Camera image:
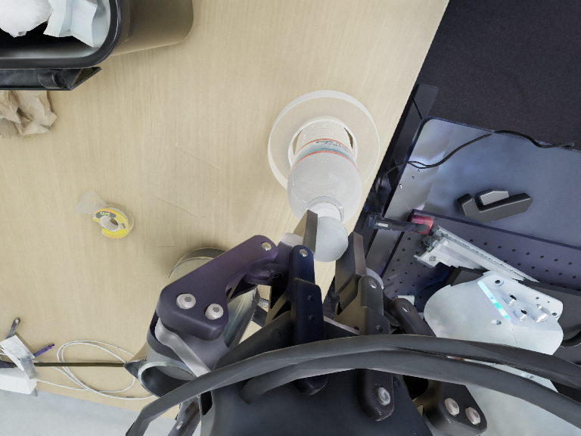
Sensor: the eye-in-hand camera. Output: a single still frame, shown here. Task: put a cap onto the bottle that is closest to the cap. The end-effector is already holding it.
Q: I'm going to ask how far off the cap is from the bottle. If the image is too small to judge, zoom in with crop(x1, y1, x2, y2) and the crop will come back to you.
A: crop(280, 170, 380, 270)
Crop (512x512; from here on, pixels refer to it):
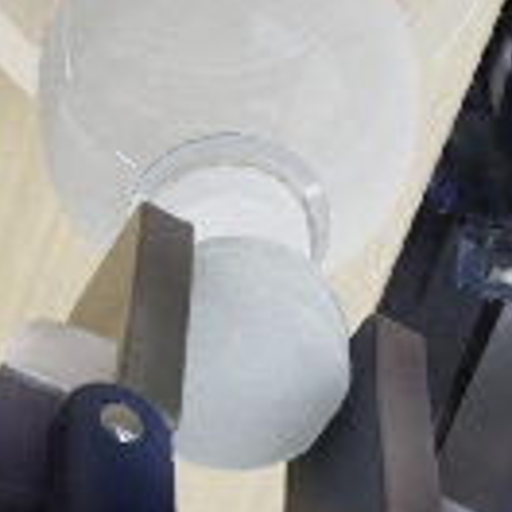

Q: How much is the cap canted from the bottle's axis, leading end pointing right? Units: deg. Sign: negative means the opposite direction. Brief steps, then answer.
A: Leading end at (232, 334)
10 mm back along its center line: (236, 377)
If it were straight, that would be at (233, 380)
The difference has a component of 2.2 px right
At about 8.41 px/mm, that's 2.2 / 8.41 = 0.3 mm
Its back end leans asin(0.3 / 10) = 2° that way, so its leading end points left
Answer: -2

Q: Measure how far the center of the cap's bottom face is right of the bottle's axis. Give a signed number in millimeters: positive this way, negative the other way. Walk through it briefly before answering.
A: Leading end at (232, 334), bottle at (229, 267)
Gap along the axis ≈ 19.5 mm
Pushed straight on, it lands at (231, 253)
Its miss has a component of 2.2 px right
Scale that way ≈ 7.36 px/mm
Offset = 2.2 / 7.36 = 0.3 mm
Answer: 0.3

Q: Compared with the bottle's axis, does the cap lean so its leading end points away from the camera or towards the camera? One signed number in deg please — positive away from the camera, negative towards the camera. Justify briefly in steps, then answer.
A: If it were straight, the cap would be seen about 34° from end-on
It's seen about 31° from end-on
Its back end leans 34 - 31 = 3° towards the camera, so its leading end points away from the camera
Answer: 3

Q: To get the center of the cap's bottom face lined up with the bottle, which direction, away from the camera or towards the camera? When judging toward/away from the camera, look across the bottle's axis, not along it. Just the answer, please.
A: Away
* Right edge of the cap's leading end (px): (346, 331)
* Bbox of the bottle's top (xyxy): [148, 196, 310, 334]
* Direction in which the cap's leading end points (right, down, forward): [0.07, -0.46, 0.88]
